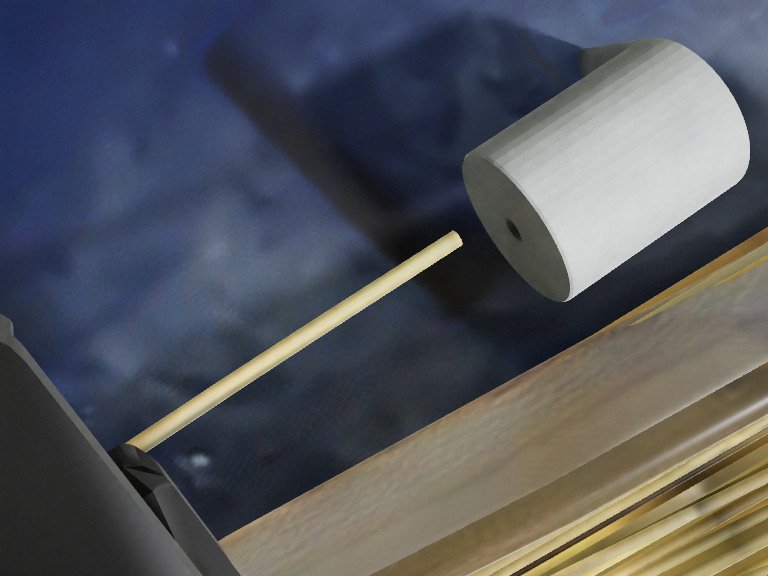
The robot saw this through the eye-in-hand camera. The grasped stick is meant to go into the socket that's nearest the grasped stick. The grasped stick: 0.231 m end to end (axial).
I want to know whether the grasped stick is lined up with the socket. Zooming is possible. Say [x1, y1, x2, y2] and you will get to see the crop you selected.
[330, 140, 560, 370]
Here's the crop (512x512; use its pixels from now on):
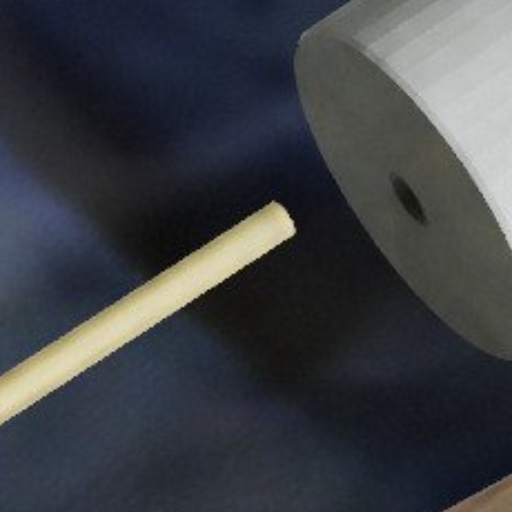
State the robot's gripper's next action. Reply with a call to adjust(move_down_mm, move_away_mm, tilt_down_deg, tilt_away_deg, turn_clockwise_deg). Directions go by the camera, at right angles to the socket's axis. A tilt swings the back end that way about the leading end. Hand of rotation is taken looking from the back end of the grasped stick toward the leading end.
adjust(5.5, 3.2, 0, 5, 0)
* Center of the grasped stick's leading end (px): [283, 217]
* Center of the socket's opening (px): [408, 199]
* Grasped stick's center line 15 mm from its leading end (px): [160, 299]
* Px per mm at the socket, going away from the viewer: 3.0
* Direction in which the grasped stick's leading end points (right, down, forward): [0.82, -0.54, 0.20]
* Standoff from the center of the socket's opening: 12.6 mm
